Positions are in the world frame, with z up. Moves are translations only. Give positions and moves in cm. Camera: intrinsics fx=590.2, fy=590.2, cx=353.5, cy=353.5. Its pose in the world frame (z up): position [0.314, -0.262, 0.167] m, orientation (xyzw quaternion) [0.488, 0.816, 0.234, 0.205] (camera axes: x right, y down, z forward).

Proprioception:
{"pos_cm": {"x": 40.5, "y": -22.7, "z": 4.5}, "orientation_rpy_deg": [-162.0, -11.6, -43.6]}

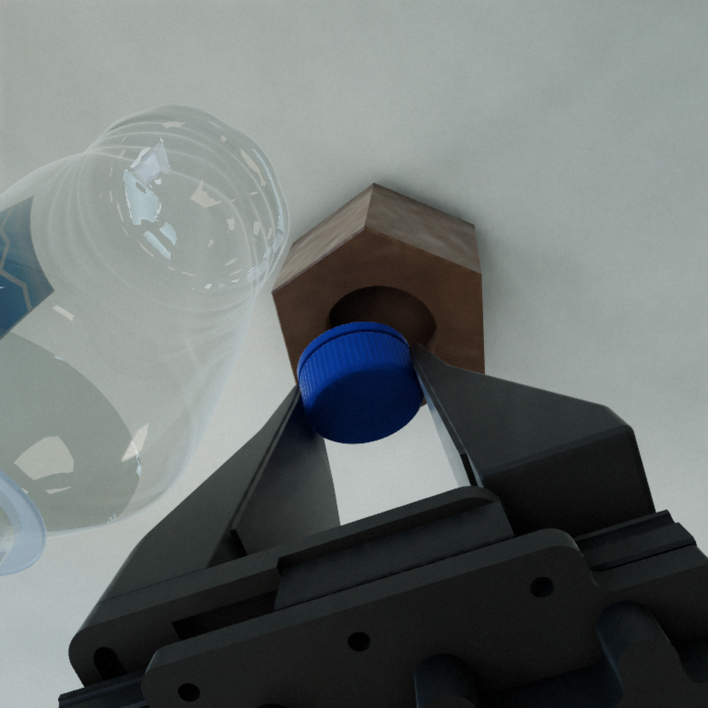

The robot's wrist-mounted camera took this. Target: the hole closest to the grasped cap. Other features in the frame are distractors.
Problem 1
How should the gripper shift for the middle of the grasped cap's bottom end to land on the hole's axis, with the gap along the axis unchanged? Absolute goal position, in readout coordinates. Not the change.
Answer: {"x": 40.1, "y": -22.2, "z": 4.5}
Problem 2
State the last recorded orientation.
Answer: [-162.0, -11.6, -43.6]
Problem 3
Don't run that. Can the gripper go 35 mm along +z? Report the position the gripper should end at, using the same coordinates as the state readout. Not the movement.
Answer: {"x": 40.5, "y": -22.7, "z": 8.0}
